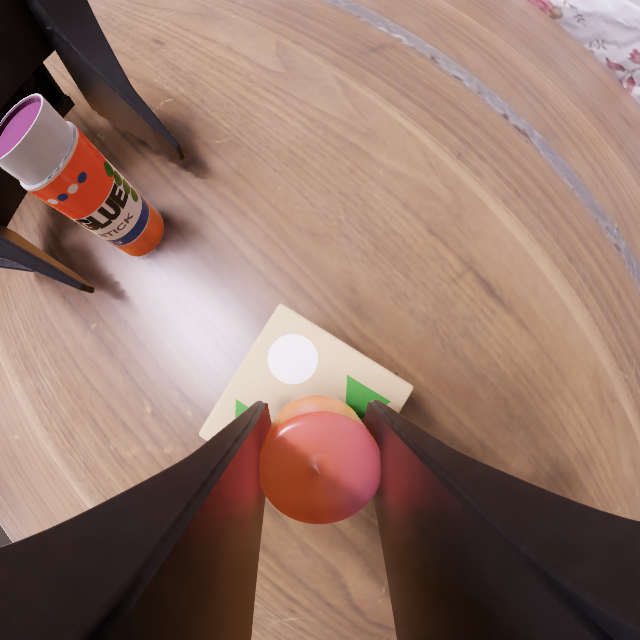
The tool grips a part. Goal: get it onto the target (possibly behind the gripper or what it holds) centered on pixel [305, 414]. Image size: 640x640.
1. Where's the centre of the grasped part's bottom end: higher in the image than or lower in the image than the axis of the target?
Lower
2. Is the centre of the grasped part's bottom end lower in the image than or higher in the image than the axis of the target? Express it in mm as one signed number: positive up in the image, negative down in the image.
-7.0
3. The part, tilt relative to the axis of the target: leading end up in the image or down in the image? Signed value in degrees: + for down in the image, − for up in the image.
-1
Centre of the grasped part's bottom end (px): (317, 441)
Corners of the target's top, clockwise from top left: (280, 300), (416, 386), (330, 515), (196, 435)
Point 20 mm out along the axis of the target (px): (305, 429)
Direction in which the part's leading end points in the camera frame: [-0.04, 0.09, 1.00]
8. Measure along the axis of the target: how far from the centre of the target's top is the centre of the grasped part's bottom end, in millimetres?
Can't tell exactly when looking along the axis: roughly 2 to 13 mm. A side view would settle it.
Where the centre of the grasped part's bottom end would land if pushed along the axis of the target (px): (316, 437)
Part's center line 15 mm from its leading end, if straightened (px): (319, 456)
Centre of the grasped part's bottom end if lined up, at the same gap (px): (305, 417)
